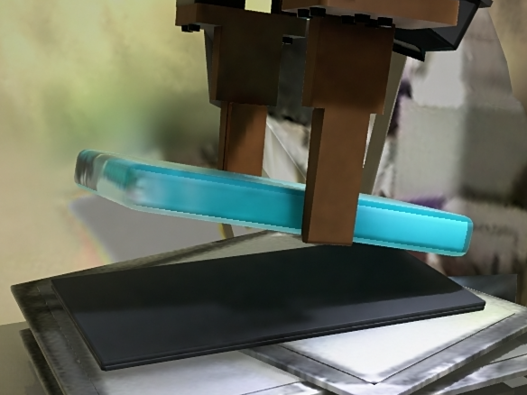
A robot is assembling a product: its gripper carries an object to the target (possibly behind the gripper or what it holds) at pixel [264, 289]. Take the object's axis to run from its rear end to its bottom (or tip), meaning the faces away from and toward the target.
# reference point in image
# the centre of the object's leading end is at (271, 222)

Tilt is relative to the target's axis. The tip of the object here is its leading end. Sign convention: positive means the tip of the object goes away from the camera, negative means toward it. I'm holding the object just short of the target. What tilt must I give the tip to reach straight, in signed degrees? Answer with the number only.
13

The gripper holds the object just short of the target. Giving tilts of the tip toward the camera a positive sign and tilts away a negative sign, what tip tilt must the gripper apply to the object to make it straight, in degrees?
-13°

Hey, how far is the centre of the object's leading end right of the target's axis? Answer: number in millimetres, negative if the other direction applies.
+2.5

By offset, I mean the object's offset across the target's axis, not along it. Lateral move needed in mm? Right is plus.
-2.5 mm

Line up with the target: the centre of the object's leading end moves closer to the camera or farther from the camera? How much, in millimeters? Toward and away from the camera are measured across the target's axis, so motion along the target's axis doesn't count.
11.2 mm closer

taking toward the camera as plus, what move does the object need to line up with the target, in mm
+11.2 mm

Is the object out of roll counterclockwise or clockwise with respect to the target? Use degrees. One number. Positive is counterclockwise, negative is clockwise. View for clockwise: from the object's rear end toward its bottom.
-1

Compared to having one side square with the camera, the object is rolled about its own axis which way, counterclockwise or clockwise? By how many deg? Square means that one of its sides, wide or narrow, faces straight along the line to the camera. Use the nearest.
22 degrees counterclockwise
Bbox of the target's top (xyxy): [48, 235, 488, 362]
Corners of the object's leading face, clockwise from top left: (70, 185), (378, 230), (481, 260), (125, 210)
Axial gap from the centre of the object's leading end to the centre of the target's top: 17.5 mm
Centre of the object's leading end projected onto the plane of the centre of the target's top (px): (272, 276)
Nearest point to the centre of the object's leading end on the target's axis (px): (263, 233)
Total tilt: 17 degrees
